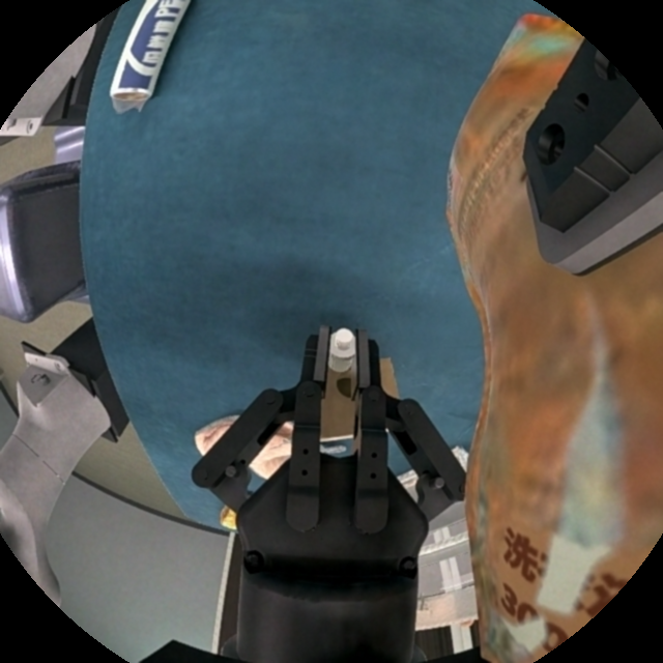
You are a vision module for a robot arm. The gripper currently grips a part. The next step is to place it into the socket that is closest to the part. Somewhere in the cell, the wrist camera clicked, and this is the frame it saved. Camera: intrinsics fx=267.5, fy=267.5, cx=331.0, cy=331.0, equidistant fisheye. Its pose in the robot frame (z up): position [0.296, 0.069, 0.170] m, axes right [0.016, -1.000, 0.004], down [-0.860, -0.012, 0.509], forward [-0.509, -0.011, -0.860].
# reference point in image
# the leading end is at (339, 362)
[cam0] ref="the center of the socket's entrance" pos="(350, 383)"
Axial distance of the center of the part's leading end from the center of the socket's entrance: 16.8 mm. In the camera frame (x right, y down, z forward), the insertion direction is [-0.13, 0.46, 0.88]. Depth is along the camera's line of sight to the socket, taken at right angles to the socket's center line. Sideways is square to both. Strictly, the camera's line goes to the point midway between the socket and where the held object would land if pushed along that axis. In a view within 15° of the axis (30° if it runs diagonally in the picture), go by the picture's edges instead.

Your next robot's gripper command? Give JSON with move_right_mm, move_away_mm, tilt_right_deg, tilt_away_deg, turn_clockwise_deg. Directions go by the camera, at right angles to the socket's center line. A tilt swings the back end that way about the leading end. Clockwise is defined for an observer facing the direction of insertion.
{"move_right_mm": 13.0, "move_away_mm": -2.8, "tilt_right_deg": 8, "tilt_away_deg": -7, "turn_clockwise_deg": 0}
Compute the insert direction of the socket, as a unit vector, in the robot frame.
[-0.85, 0.11, -0.52]
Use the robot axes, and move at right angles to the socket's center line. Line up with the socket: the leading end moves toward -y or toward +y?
-y
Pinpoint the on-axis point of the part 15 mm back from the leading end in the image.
(342, 348)
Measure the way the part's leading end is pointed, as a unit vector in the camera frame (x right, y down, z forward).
[-0.07, 0.61, 0.79]
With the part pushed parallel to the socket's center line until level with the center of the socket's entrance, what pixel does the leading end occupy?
(335, 371)
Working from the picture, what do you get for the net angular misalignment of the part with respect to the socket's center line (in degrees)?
10°
